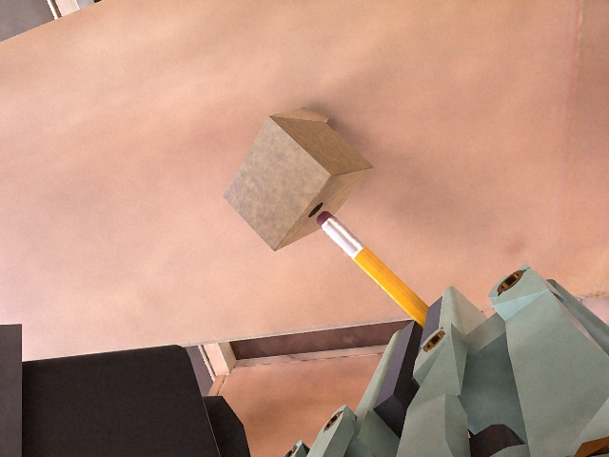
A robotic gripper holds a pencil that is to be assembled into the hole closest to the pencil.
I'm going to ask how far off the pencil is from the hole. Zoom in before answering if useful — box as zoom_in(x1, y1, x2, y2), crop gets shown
zoom_in(290, 180, 390, 280)
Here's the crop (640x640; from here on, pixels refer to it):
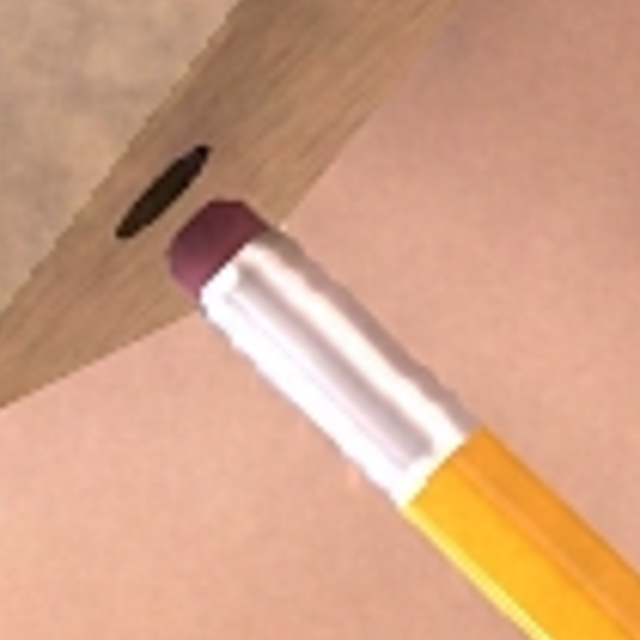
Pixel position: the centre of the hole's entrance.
(163, 193)
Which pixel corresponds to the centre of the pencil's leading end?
(193, 225)
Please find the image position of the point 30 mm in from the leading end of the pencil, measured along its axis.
(536, 559)
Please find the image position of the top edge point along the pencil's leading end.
(230, 187)
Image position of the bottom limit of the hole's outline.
(117, 240)
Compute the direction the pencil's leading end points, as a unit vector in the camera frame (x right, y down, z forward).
[-0.69, -0.69, 0.21]
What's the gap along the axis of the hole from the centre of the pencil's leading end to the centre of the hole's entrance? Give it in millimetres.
2.5 mm
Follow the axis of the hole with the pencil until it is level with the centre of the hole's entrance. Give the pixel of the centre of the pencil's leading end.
(166, 198)
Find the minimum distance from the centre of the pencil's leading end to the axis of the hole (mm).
1.7 mm
